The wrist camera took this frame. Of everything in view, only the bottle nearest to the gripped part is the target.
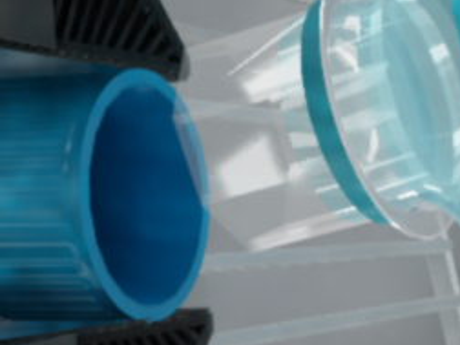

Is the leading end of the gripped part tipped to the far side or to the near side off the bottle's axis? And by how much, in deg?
far side, 3.0°
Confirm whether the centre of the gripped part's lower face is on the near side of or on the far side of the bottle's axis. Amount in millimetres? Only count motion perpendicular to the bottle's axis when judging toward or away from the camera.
far side, 5 mm
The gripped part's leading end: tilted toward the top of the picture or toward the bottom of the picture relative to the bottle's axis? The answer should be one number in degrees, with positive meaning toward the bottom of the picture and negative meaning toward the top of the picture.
12.5
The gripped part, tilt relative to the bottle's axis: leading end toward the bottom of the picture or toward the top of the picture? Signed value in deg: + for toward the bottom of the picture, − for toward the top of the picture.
12.5
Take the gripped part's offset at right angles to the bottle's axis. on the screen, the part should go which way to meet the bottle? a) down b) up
b
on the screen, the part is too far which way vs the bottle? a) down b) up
a
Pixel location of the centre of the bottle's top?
(238,146)
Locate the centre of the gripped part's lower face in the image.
(151,196)
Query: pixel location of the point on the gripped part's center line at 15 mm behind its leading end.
(42,200)
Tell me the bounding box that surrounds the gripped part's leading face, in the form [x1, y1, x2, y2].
[80, 67, 209, 322]
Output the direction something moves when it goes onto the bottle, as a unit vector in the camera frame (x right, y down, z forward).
[0.93, -0.22, -0.29]
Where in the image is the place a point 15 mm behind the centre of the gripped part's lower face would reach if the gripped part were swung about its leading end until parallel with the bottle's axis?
(52,224)
